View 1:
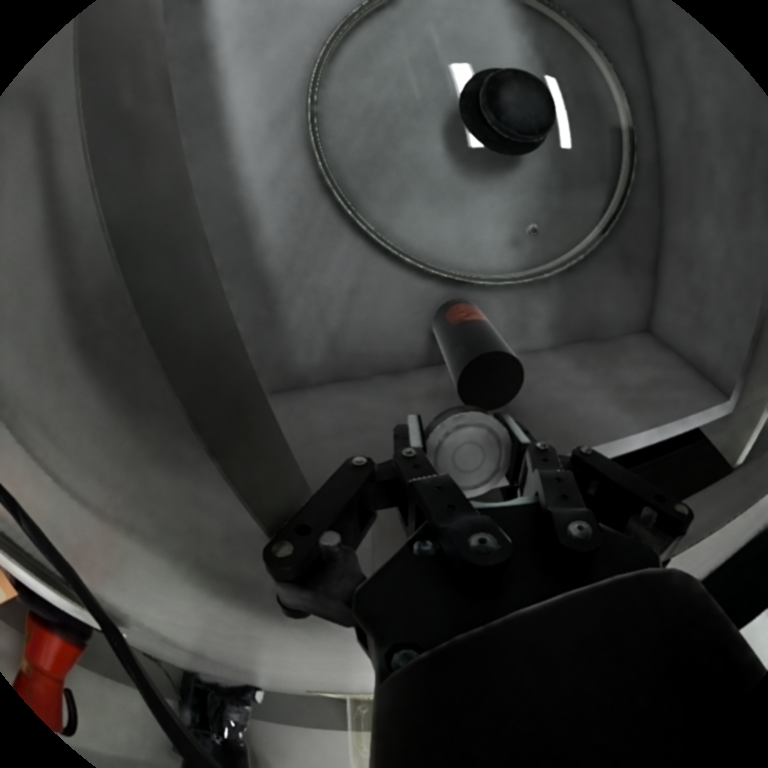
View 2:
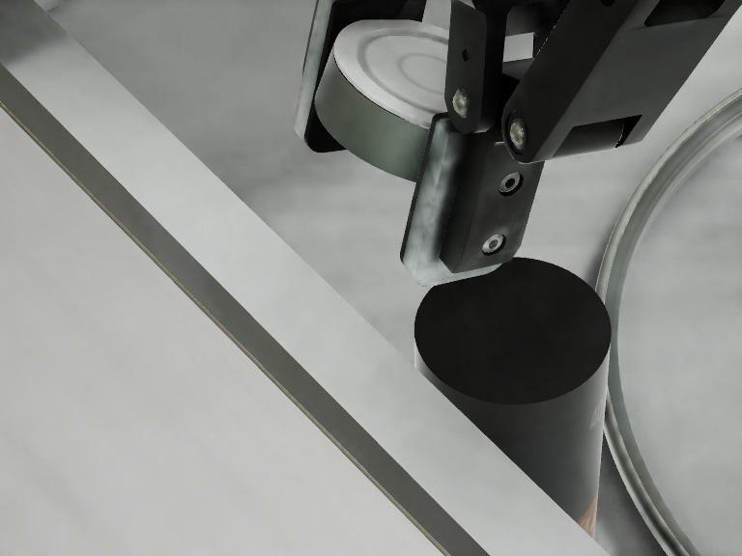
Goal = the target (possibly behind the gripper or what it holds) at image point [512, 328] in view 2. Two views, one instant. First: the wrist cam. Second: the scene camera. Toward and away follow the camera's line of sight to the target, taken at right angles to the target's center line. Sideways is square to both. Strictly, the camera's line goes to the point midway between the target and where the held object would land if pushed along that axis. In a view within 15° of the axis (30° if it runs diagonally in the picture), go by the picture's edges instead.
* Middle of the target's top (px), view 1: [491, 382]
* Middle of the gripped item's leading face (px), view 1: [462, 447]
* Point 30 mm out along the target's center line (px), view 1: [509, 416]
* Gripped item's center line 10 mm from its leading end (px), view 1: [467, 455]
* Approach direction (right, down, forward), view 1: [-0.03, -0.55, 0.84]
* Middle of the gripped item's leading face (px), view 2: [412, 128]
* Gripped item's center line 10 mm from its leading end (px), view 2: [429, 85]
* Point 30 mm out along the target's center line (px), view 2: [515, 226]
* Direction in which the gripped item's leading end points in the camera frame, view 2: [-0.31, 0.79, 0.53]
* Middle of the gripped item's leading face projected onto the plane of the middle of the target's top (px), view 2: [414, 266]
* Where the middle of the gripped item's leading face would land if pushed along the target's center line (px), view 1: [447, 397]
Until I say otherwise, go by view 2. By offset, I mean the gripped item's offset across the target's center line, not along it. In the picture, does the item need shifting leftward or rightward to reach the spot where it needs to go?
It needs shifting rightward.
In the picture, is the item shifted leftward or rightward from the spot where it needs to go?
It's shifted leftward.
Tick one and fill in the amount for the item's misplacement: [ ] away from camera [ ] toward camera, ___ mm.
Away from camera, 16.9 mm
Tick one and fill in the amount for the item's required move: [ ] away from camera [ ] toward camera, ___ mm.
Toward camera, 16.9 mm
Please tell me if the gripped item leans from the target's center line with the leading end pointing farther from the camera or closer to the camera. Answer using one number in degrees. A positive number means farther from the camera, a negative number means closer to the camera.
-14.2
